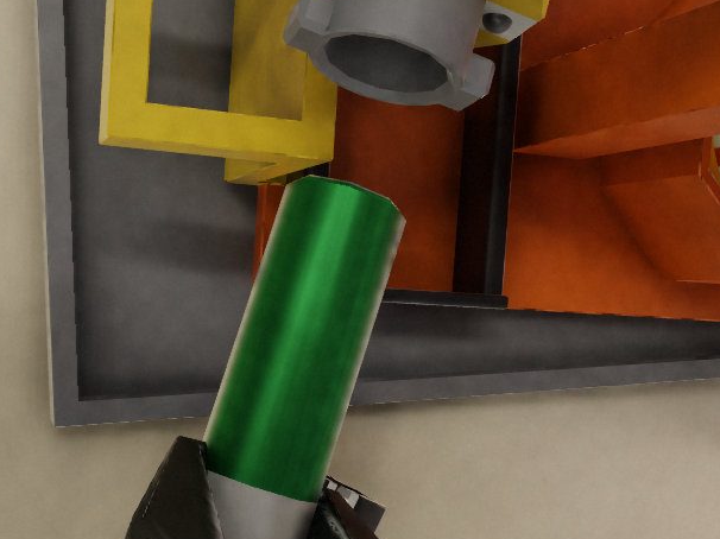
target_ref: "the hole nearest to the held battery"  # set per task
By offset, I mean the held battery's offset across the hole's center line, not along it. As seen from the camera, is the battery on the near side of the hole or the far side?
near

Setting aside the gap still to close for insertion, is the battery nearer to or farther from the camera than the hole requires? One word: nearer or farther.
nearer

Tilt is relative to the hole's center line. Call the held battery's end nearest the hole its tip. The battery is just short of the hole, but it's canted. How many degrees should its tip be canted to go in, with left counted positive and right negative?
+2°
